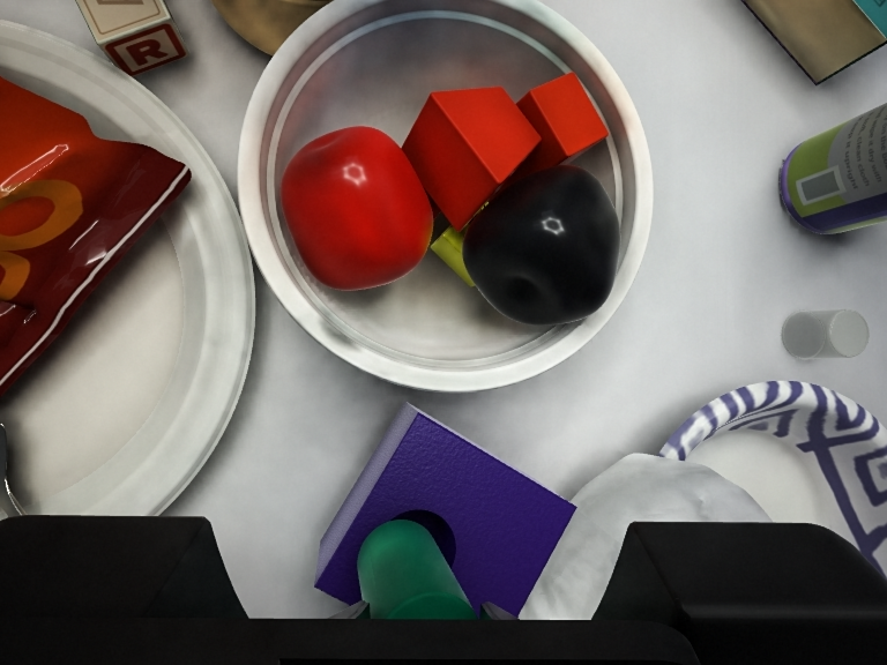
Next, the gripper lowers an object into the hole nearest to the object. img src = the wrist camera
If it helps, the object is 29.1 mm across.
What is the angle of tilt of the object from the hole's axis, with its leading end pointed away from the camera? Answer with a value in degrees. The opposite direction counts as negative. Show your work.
If it were straight, the object would be seen about 21° from end-on
It's seen about 23° from end-on
Its tail end leans 23 - 21 = 2° away from the camera, so its leading end points toward the camera
Answer: -2

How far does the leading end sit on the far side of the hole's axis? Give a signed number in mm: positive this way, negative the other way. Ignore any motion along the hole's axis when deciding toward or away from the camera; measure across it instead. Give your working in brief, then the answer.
Leading end at [397, 559], hole at [415, 551]
Gap along the axis ≈ 1.5 mm
Pushed straight in, it lands at [397, 558]
Its miss has a component of 0.1 px away from the camera
Scale that way ≈ 2.75 px/mm
Offset = 0.1 / 2.75 = 0.0 mm
Answer: 0.0

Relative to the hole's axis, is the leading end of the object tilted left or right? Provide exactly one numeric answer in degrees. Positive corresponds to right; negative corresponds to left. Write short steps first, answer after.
Leading end at [397, 559]
30 mm back along its center line: [411, 598]
If it were straight, that would be at [406, 596]
The difference has a component of 3.6 px right
At about 3.36 px/mm, that's 3.6 / 3.36 = 1.1 mm
Its tail end leans asin(1.1 / 30) = 2° that way, so its leading end points left
Answer: -2
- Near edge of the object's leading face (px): [386, 521]
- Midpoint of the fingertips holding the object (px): [421, 615]
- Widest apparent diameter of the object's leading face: 85 px
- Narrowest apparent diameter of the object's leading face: 76 px
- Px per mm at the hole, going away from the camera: 2.7
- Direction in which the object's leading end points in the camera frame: [-0.22, 0.01, 0.98]
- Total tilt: 3 degrees
